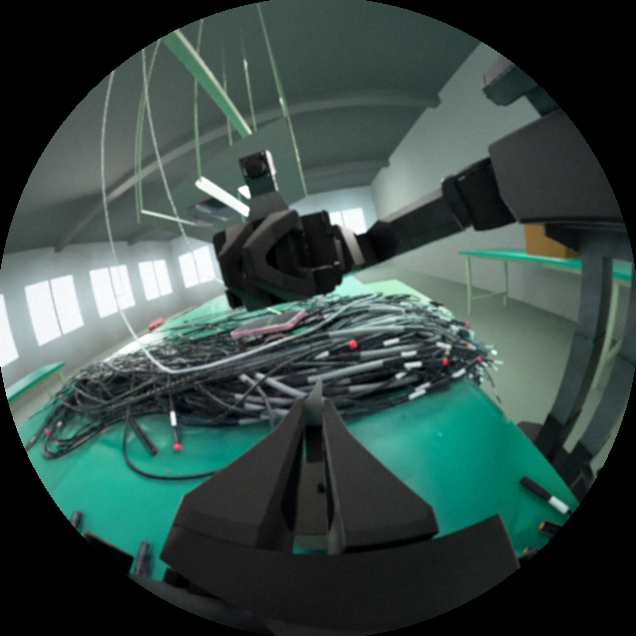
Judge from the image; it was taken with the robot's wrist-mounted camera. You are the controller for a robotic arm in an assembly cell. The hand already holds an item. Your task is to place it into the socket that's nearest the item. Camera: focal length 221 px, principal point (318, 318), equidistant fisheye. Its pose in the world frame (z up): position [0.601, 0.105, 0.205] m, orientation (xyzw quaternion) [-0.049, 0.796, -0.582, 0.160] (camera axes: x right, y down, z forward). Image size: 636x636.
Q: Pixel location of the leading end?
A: (315, 461)
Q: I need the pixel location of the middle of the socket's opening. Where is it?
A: (328, 487)
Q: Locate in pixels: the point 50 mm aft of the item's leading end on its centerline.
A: (313, 399)
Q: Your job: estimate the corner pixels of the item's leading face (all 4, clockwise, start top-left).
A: (305, 459), (323, 457), (324, 462), (306, 464)
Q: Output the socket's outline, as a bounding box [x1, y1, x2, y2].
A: [316, 481, 340, 493]
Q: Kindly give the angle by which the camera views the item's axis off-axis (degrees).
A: 34°
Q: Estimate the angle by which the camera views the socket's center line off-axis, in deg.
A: 31°
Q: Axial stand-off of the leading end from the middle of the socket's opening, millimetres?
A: 22.9 mm
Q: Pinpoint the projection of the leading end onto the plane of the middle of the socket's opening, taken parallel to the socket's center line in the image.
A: (322, 480)
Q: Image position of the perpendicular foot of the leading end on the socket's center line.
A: (321, 469)
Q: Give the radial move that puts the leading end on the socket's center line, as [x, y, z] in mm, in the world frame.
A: [-5.4, 5.4, 0.0]
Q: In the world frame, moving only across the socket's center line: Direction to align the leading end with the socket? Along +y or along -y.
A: +y
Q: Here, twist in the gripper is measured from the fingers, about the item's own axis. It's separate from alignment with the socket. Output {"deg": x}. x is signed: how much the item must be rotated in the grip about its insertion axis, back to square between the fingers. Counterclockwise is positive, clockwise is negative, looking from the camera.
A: {"deg": -7}
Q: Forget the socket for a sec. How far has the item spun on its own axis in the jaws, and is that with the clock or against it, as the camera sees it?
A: 7 degrees against the clock
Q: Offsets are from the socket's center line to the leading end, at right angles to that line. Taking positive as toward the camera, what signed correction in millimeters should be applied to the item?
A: +7.4 mm
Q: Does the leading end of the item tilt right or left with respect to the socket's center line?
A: left
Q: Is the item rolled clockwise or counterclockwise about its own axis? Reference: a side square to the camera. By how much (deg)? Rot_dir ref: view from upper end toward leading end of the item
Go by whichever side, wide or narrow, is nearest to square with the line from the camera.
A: counterclockwise, 5°
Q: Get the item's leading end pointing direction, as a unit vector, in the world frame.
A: [0.20, 0.00, -0.98]
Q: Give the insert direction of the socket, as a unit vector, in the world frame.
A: [0.00, 0.00, -1.00]
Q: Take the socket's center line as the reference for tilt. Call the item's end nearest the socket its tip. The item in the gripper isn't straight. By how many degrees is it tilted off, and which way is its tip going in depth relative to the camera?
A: 6°, tip away from the camera
